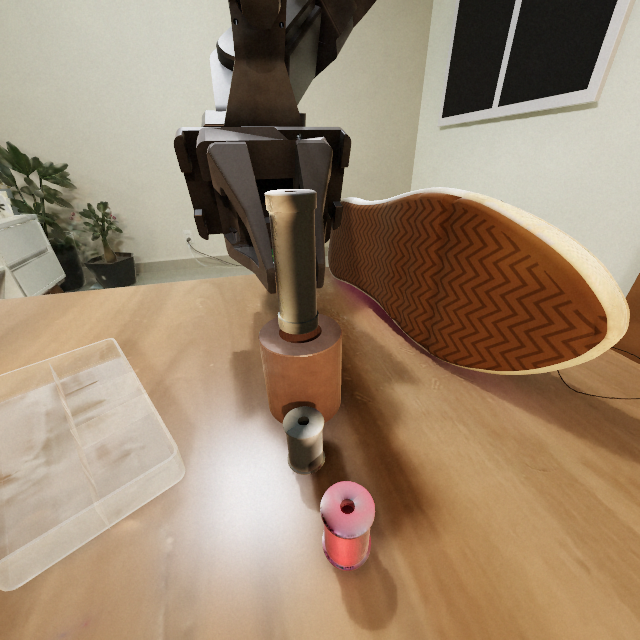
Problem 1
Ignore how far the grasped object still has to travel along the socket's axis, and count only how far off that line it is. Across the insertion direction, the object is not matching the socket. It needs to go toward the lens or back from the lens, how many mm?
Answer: Toward the lens, 1.6 mm.
